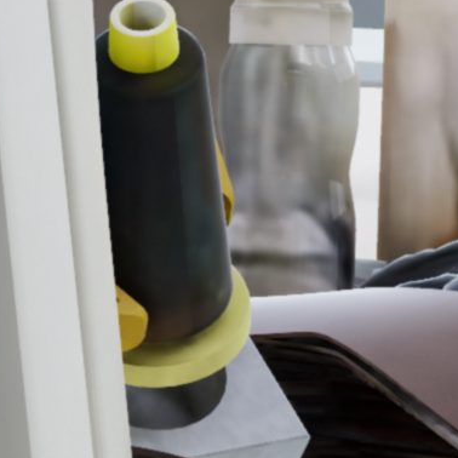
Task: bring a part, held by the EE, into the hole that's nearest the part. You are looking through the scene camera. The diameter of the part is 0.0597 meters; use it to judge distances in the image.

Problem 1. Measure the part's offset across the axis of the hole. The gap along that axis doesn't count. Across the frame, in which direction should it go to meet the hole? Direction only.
left
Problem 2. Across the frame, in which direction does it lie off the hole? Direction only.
right
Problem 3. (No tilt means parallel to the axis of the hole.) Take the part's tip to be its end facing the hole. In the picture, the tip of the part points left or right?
right
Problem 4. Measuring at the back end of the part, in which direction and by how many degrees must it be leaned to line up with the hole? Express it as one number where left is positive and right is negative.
-19°
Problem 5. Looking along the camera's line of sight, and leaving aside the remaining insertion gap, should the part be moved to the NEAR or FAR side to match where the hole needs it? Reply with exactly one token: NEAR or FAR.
NEAR
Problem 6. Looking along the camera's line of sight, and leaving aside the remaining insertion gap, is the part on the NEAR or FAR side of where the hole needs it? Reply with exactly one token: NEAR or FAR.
FAR
